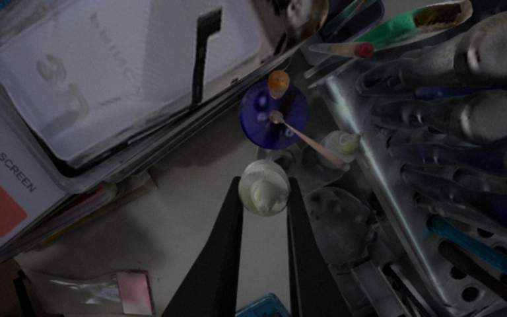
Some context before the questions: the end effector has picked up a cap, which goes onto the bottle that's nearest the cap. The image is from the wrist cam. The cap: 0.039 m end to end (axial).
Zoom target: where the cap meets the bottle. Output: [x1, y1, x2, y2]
[190, 120, 310, 240]
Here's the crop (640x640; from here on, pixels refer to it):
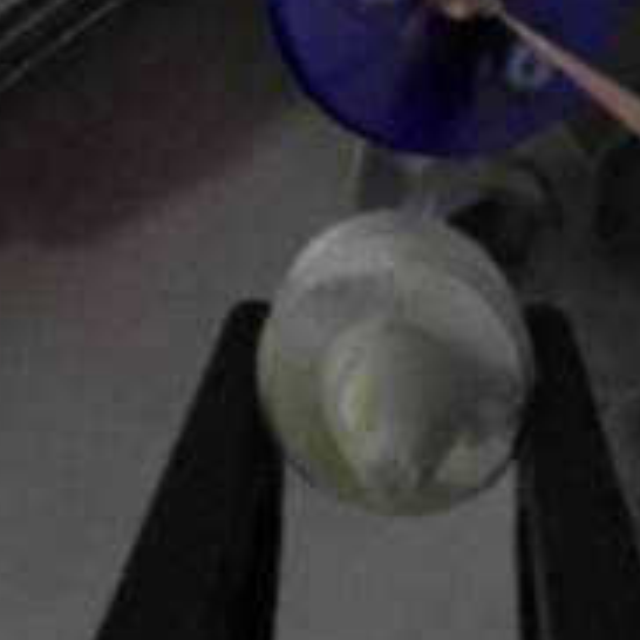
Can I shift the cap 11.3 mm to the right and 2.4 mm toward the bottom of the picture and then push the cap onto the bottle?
No. Tilt the cap's tail end 4° toward the bottom of the picture, pivoting on its leading end. Then make that move, and slide it straight on.
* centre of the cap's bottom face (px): x=395, y=329
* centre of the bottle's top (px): x=492, y=258
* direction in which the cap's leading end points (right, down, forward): [0.07, -0.13, 0.99]
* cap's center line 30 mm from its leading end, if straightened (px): x=391, y=455
